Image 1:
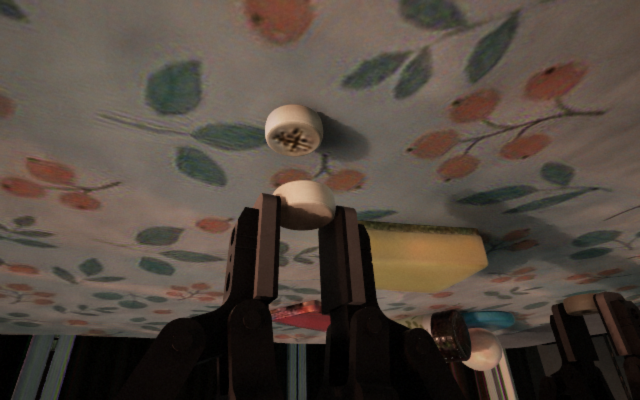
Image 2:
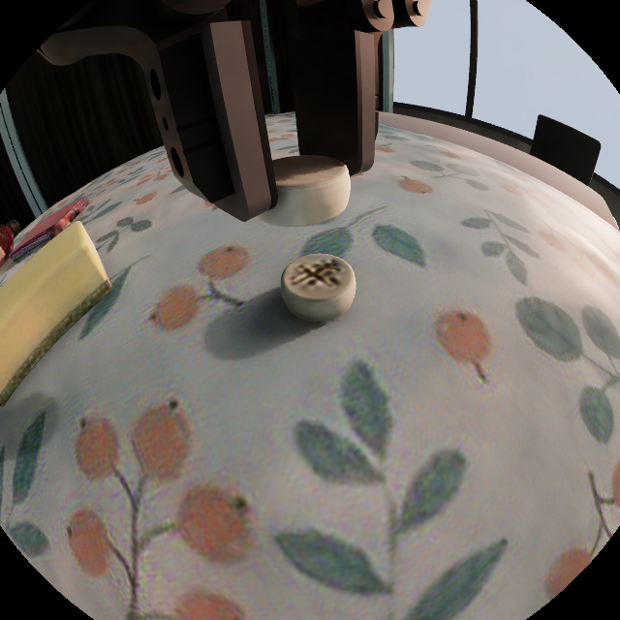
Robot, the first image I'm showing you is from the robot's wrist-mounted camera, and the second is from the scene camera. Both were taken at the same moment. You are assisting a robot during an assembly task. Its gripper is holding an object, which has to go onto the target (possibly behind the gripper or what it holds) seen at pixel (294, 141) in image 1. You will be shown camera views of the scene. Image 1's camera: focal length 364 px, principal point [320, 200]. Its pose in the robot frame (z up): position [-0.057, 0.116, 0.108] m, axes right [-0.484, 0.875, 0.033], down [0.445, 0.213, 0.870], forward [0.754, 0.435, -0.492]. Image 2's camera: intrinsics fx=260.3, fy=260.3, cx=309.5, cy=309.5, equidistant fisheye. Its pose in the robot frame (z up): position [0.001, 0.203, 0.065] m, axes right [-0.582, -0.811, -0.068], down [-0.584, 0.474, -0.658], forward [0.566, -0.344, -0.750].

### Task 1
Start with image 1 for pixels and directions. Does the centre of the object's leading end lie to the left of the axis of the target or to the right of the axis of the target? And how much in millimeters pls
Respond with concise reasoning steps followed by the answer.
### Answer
Leading end at [303, 195], target at [294, 141]
Gap along the axis ≈ 25.7 mm
Pushed straight on, it lands at [302, 143]
Its miss has a component of 8.2 px right
Scale that way ≈ 2.36 px/mm
Offset = 8.2 / 2.36 = 3.5 mm
Answer: right, 3.5 mm
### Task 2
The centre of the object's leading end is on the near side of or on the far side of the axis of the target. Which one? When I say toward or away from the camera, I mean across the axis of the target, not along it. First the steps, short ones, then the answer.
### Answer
Image 1: leading end at [303, 195], target at [294, 141]
Image 2: leading end at [300, 204], target at [317, 274]
Let g be the gap along the axis, d the offset away from image 1's camera, and s the offset to the right in image 1
s ≈ 3.5 mm
In image 1 it looks 21.0 mm out along the axis: 0.78 g + 0.63 d - 0.01 s = 21.0
In image 2 it looks -3.2 mm across the axis (right is positive): -0.87 d - 0.49 s = -3.2
Solving: g = 25.6 mm, d = 1.7 mm
Answer: far side
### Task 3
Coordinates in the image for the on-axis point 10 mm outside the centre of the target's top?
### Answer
[294, 160]
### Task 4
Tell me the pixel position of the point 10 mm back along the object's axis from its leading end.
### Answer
[303, 218]
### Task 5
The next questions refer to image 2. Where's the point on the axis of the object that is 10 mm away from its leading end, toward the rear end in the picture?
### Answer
[296, 167]
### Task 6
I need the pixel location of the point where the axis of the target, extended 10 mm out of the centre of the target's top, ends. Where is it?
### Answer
[315, 248]
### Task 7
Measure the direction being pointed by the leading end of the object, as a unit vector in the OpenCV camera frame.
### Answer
[0.07, 0.64, 0.76]
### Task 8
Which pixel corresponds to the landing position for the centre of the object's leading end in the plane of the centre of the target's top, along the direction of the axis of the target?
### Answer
[307, 279]
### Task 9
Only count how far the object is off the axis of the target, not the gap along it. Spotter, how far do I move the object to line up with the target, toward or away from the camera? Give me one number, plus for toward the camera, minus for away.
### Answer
-2.1 mm
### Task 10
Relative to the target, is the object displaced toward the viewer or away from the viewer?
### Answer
Toward the viewer
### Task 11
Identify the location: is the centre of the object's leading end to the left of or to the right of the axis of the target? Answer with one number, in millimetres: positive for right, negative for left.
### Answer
-3.2
